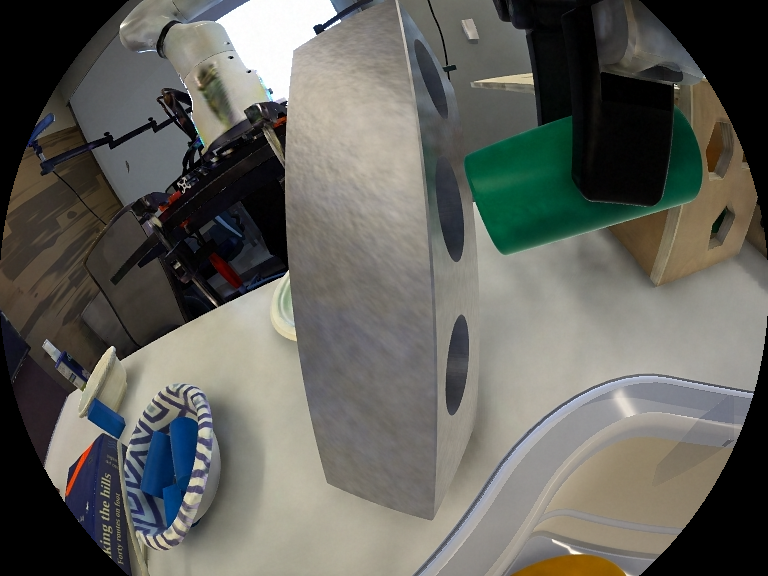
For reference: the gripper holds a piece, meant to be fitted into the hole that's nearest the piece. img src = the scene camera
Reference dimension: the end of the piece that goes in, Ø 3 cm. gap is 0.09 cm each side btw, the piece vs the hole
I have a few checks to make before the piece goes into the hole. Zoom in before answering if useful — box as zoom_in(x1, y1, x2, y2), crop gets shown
zoom_in(390, 80, 610, 300)
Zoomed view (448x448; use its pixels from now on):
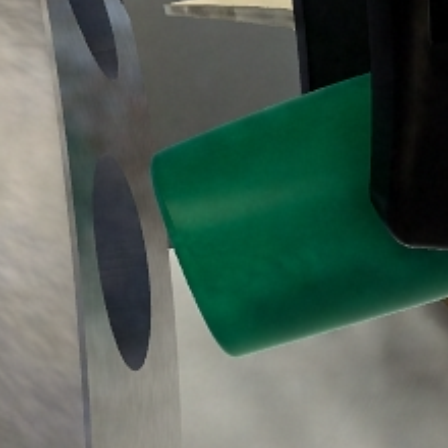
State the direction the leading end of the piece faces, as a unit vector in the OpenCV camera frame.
[-0.78, 0.24, 0.59]
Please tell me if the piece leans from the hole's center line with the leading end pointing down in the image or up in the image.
Down
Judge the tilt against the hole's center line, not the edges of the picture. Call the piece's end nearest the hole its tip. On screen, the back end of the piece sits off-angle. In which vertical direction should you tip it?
Down
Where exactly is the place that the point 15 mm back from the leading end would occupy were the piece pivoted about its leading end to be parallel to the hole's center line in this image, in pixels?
(303, 247)
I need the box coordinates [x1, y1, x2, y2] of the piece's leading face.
[146, 155, 233, 360]
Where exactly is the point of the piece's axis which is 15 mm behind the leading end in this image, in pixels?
(297, 219)
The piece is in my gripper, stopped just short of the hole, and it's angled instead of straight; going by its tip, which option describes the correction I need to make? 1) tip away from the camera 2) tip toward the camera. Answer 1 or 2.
2
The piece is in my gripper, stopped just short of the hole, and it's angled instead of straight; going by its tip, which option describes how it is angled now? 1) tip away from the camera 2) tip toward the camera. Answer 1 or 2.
1
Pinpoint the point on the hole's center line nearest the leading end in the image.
(197, 253)
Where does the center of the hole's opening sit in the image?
(127, 261)
